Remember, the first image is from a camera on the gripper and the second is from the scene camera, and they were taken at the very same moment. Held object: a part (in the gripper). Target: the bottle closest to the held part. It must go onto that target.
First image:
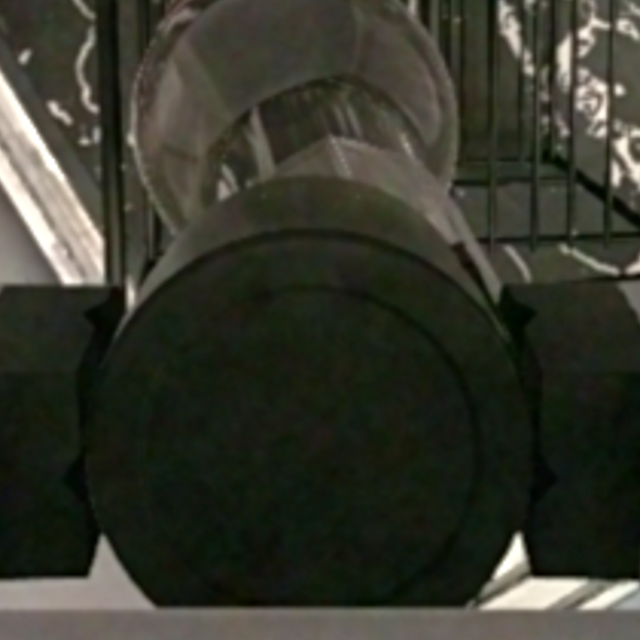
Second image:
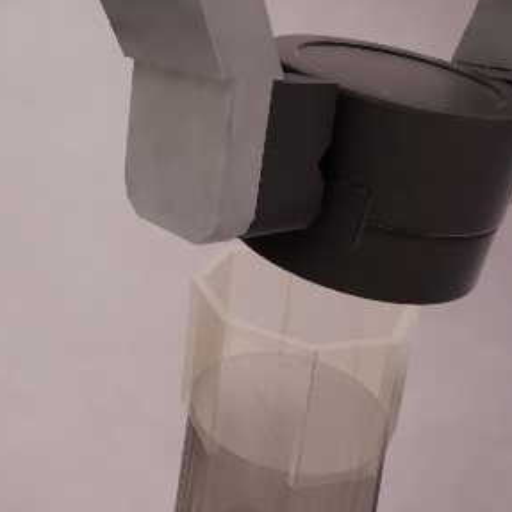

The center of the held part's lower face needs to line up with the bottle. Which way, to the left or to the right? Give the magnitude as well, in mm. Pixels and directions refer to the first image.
Right, 6.0 mm
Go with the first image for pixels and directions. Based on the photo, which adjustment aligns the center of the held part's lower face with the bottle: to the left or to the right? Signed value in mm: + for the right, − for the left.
6.0
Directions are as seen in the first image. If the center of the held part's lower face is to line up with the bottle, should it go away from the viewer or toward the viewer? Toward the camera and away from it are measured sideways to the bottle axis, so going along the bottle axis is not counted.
Away
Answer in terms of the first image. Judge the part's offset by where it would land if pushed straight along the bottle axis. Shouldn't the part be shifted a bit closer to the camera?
No
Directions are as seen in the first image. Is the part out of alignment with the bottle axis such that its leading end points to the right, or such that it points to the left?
Right
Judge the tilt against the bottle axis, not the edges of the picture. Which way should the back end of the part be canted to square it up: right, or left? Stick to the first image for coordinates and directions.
It should be canted right.
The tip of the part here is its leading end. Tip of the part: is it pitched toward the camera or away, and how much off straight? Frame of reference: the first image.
Away, 6°
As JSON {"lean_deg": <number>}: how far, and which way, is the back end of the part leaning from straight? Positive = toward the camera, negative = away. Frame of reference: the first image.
{"lean_deg": 6}
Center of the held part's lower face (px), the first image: (311, 343)
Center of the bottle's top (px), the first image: (366, 316)
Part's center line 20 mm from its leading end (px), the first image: (310, 436)
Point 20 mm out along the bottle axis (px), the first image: (401, 412)
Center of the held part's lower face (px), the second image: (346, 238)
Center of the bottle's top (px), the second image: (304, 289)
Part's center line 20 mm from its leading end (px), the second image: (390, 95)
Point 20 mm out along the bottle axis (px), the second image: (325, 145)
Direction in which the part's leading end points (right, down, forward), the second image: [-0.17, 0.92, 0.36]
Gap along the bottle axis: 6.2 mm
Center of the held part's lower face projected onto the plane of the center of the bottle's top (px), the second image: (340, 279)
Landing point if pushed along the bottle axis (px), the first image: (306, 318)
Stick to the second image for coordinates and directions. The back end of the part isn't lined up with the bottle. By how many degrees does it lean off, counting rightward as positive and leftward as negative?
+7°
